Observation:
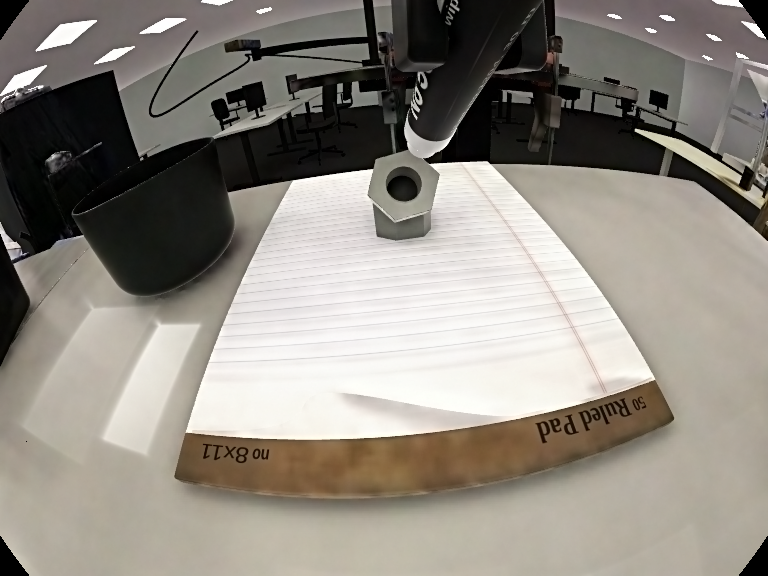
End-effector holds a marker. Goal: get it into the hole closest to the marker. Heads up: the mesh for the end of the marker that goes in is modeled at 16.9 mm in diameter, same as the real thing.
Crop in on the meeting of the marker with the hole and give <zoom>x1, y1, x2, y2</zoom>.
<zoom>290, 30, 500, 240</zoom>
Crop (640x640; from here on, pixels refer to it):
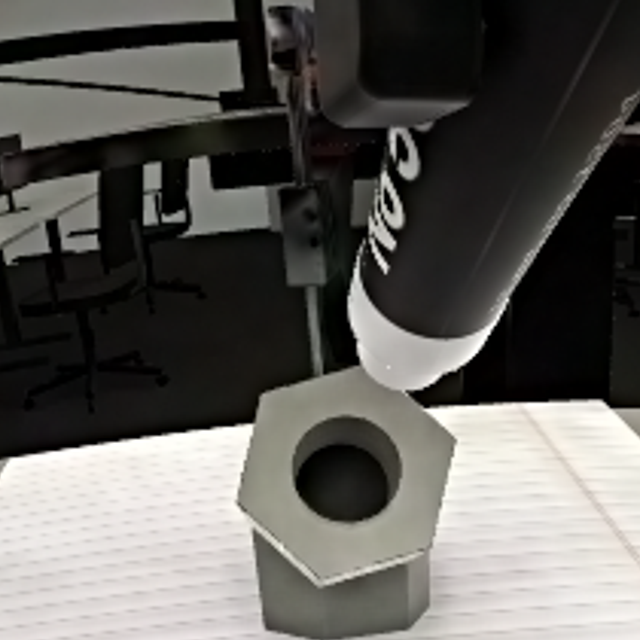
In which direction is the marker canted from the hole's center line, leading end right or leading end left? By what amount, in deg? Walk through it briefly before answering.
Leading end at [403, 349]
50 mm back along its center line: [489, 142]
If it were straight, that would be at [458, 192]
The difference has a component of 35.1 px right
At about 12.02 px/mm, that's 35.1 / 12.02 = 2.9 mm
Its tail end leans asin(2.9 / 50) = 3° that way, so its leading end points left
Answer: left, 3 degrees
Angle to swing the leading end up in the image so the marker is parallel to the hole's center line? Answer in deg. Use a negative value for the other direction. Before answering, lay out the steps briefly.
Leading end at [403, 349]
50 mm back along its center line: [489, 142]
If it were straight, that would be at [458, 192]
The difference has a component of 54.5 px up in the image
At about 10.21 px/mm, that's 54.5 / 10.21 = 5.3 mm
Its tail end leans asin(5.3 / 50) = 6° that way, so its leading end points down in the image
Answer: 6
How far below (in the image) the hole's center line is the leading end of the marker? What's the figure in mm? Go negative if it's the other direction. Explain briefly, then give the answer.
Leading end at [403, 349], hole at [346, 468]
Gap along the axis ≈ 34.0 mm
Pushed straight in, it lands at [384, 403]
Its miss has a component of 66.0 px up in the image
Scale that way ≈ 5.85 px/mm
Offset = 66.0 / 5.85 = 11.3 mm
Answer: -11.3
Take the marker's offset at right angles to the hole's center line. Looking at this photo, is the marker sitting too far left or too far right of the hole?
It's sitting too far right.
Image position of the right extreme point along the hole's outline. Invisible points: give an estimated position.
[401, 469]
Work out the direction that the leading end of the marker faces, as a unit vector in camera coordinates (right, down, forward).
[-0.03, -0.07, 1.00]
